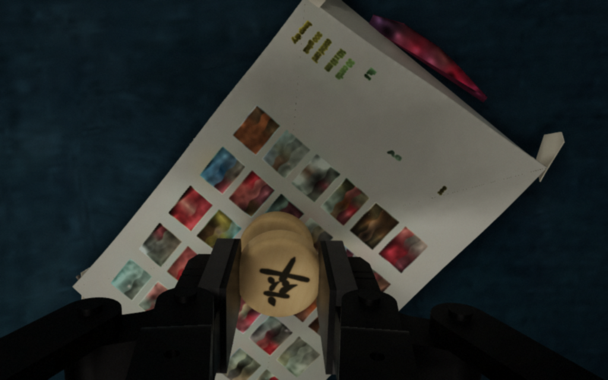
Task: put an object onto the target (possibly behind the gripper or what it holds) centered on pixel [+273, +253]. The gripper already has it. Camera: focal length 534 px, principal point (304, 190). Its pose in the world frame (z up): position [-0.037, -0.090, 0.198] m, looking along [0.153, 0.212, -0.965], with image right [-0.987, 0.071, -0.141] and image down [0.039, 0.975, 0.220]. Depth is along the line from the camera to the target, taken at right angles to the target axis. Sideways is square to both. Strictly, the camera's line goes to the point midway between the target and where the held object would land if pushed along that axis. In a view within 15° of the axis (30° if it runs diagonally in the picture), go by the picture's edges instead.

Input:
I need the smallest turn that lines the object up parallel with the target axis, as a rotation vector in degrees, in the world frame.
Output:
[6, 9, 0]
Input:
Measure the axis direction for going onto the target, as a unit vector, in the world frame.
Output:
[0.00, 0.00, -1.00]
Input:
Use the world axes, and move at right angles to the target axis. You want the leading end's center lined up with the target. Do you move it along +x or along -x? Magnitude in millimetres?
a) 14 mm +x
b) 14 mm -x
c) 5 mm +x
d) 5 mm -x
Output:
c
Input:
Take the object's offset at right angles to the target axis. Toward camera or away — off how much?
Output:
4 mm toward the camera.
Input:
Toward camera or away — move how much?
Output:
4 mm away from the camera.
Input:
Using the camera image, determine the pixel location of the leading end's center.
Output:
(279, 266)
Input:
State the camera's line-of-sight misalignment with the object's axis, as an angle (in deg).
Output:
26
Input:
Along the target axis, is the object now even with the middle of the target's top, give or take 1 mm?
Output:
No
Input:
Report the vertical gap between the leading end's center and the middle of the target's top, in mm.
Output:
16
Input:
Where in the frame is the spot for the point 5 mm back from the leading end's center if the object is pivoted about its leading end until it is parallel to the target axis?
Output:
(276, 272)
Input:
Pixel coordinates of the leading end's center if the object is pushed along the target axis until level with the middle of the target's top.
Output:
(288, 249)
